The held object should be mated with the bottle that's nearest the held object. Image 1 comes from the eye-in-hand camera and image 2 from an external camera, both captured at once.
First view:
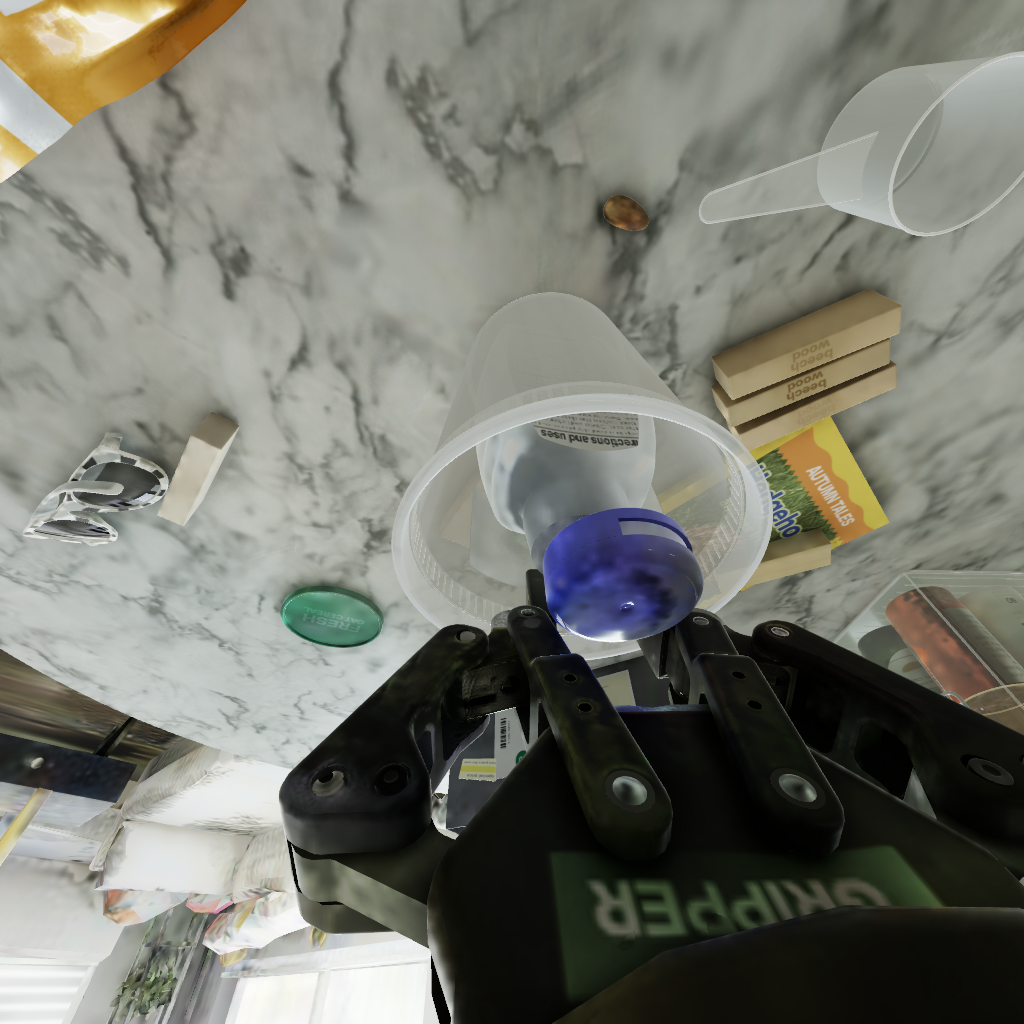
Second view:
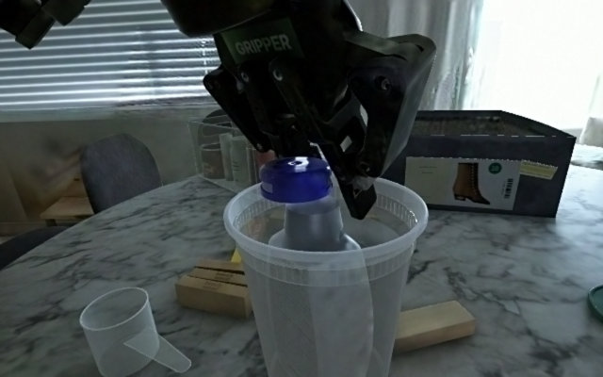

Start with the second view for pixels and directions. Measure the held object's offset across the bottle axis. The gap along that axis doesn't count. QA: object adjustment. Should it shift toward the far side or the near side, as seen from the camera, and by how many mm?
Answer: Near side, 1.8 mm
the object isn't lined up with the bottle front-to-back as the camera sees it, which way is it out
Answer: back, away from the camera
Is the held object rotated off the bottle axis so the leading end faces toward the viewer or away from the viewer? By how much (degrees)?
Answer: 1° toward
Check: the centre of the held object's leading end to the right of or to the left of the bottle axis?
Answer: left
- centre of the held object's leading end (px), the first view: (614, 560)
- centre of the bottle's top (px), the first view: (582, 552)
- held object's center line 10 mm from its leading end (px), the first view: (622, 589)
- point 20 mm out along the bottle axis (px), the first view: (592, 607)
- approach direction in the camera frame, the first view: [-0.02, -0.67, 0.74]
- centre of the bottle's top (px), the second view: (312, 203)
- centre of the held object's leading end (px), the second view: (296, 190)
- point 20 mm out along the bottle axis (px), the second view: (311, 169)
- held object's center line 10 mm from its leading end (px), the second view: (295, 173)
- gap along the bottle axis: 7.7 mm
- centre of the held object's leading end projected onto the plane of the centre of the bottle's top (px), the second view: (296, 202)
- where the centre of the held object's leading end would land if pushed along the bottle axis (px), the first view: (609, 540)
